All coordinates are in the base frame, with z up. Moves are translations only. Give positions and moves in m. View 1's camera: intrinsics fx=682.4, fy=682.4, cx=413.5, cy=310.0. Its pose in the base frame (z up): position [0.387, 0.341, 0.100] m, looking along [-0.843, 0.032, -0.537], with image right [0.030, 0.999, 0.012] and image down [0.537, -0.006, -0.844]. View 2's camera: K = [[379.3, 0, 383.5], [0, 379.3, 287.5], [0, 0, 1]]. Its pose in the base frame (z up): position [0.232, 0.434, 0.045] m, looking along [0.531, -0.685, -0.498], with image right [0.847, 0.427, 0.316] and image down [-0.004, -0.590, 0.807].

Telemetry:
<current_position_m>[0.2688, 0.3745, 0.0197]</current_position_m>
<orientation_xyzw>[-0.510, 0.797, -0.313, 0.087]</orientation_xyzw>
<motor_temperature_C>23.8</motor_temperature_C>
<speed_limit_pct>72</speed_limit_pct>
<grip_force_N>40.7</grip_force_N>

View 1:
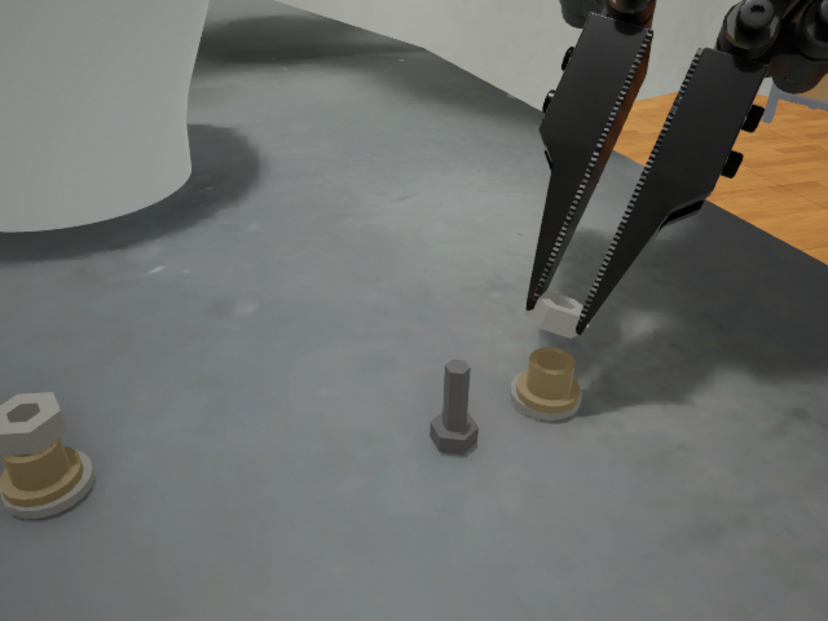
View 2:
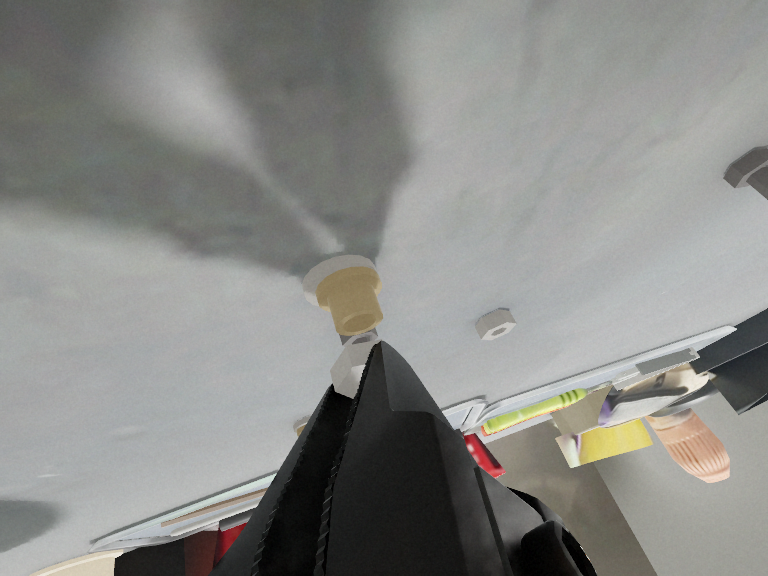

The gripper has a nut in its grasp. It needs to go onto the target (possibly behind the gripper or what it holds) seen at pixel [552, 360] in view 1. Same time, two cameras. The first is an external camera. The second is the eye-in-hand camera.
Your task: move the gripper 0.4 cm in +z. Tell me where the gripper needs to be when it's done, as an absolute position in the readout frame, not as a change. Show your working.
Now at [0.2688, 0.3745, 0.0197]
Move by [0.0000, 0.0000, 0.0040]
x: 0.2688 + 0.0000 = 0.2688
y: 0.3745 + 0.0000 = 0.3745
z: 0.0197 + 0.0040 = 0.0237
Final answer: [0.2688, 0.3745, 0.0237]
